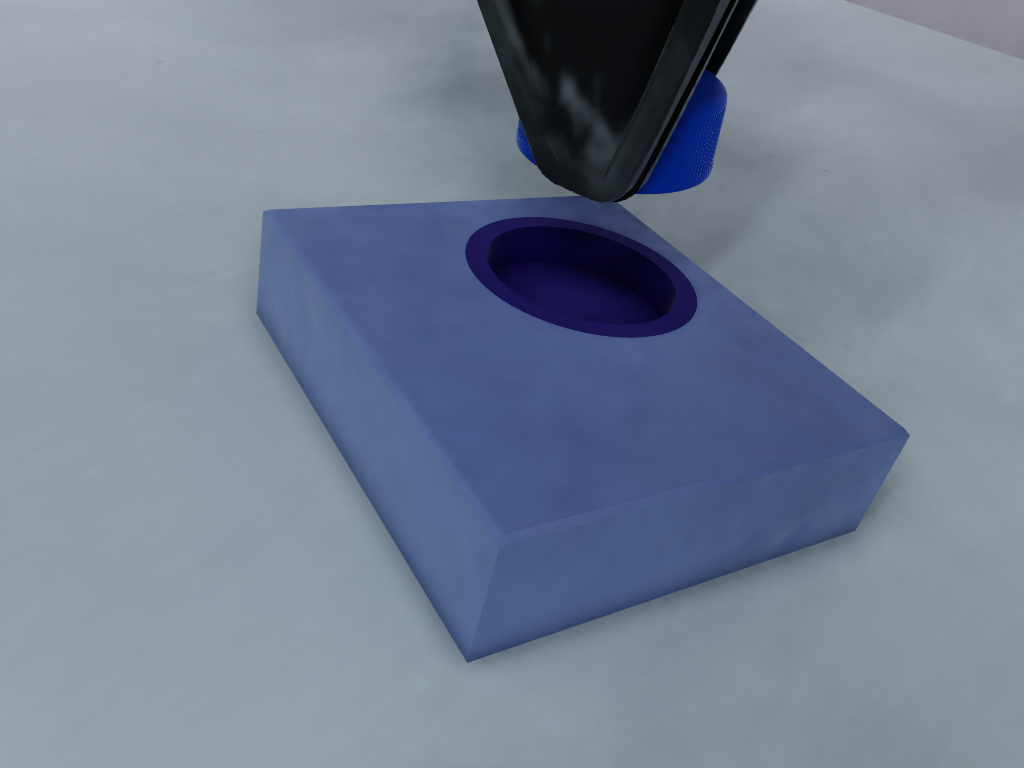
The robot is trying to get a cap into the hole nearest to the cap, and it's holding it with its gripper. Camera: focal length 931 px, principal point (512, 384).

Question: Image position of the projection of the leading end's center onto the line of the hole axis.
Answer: (618, 146)
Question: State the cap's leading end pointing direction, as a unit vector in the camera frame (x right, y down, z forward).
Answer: [-0.11, 0.80, 0.59]
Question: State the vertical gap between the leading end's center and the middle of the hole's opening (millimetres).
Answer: 23 mm
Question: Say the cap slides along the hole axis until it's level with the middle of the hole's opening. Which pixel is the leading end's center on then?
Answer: (577, 277)
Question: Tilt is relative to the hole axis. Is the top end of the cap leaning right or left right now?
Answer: Left
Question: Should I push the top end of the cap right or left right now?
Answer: Right
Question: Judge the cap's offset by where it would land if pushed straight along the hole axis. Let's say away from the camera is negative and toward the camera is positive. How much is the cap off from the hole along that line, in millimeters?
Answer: +3 mm
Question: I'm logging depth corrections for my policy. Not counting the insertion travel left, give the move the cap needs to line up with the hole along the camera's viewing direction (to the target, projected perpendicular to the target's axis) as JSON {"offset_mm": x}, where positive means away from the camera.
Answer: {"offset_mm": 3}
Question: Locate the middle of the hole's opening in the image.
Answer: (582, 271)
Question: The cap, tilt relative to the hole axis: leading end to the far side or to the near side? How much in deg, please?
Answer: Far side, 3 deg
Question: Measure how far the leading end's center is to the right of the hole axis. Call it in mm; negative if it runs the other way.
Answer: 0
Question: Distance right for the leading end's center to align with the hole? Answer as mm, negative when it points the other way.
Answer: 0
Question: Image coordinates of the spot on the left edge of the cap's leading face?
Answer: (517, 133)
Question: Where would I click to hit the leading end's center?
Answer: (613, 151)
